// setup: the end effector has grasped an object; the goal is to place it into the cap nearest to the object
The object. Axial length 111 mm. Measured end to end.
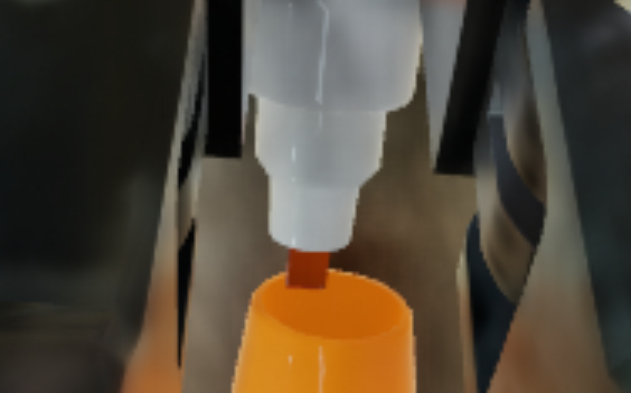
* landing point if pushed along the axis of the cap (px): [302, 310]
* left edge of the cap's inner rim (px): [262, 295]
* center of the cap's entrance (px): [331, 303]
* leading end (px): [303, 296]
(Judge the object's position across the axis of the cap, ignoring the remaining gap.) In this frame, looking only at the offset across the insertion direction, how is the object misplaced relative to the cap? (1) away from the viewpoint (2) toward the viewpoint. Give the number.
2
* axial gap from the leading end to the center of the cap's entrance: 1.3 mm
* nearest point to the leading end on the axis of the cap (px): [333, 289]
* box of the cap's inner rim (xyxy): [263, 272, 401, 339]
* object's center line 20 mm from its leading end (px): [324, 77]
